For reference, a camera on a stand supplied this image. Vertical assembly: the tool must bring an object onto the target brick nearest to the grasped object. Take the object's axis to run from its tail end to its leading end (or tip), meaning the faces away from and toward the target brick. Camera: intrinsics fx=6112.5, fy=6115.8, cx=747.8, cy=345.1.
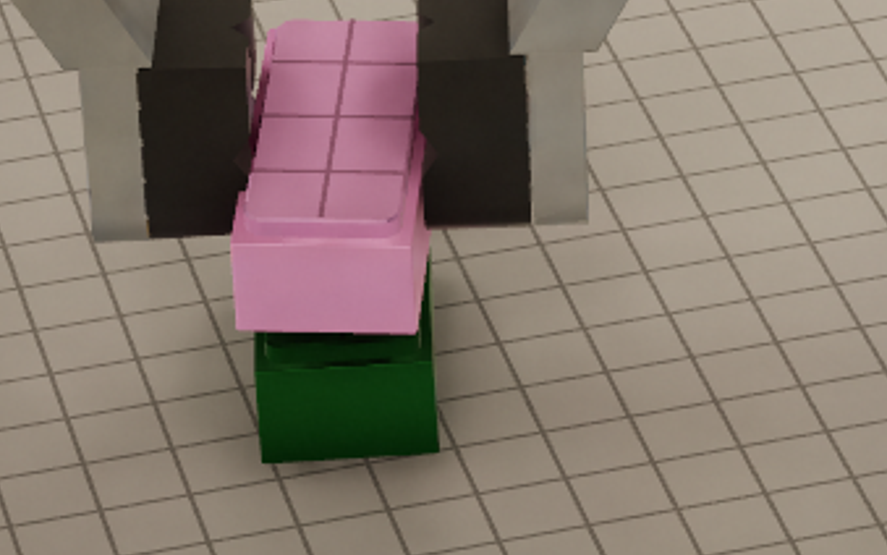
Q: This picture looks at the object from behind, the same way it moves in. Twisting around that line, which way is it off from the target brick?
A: Clockwise.

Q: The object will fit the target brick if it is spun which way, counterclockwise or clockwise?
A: counterclockwise

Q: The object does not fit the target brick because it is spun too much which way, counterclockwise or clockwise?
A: clockwise

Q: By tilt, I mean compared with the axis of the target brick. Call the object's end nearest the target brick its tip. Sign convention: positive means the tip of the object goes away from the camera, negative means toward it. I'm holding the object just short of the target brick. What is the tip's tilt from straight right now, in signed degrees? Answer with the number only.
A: 7

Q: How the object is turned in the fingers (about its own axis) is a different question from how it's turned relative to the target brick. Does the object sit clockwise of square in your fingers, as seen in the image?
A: Yes

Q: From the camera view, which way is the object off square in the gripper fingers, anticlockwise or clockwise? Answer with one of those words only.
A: clockwise

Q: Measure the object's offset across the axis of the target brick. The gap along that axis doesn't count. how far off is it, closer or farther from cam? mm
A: closer, 2.8 mm

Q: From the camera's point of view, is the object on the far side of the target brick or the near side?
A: The near side

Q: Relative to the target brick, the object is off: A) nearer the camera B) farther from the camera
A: A
